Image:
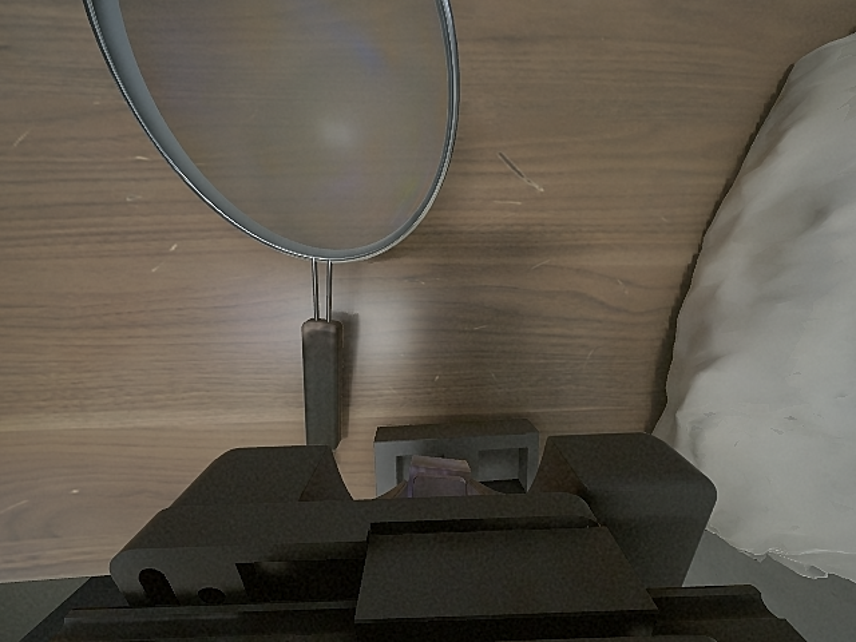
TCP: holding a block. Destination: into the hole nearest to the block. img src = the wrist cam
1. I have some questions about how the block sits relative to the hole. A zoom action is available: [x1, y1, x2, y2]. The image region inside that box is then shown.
[370, 390, 520, 540]
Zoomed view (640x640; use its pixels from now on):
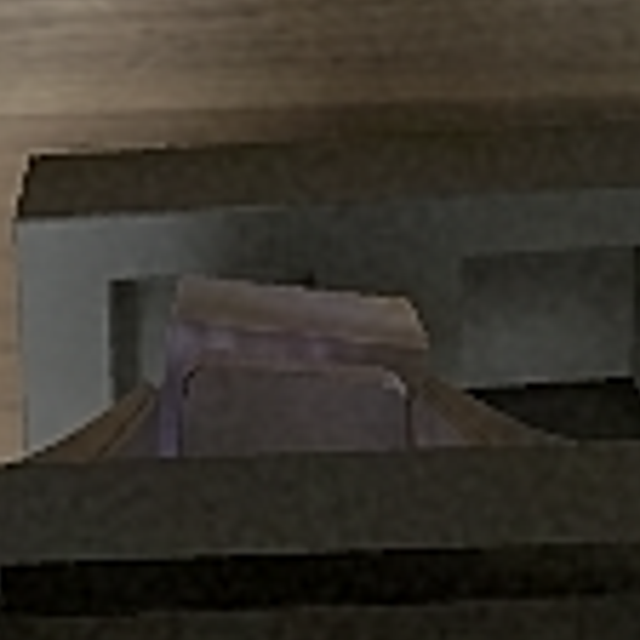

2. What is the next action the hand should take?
Swing the block's tail end 2.7° right and 19.4° away from the camera, pivoting on its leading end. Roll it 7.3° counterclockwise, as seen from its tail end. Move the block 9 mm left and 8 mm away from the camera. Then push it straight in.

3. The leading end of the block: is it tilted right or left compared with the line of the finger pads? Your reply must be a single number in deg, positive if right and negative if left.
-0.1

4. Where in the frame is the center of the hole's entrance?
(221, 374)

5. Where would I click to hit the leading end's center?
(284, 415)

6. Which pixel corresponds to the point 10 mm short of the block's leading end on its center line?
(286, 447)

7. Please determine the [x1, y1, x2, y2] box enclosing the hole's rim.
[106, 264, 331, 483]

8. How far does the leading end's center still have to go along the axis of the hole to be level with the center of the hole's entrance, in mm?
20 mm

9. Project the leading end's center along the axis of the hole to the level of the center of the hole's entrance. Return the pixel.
(271, 317)

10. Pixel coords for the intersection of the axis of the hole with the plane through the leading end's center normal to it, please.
(227, 478)
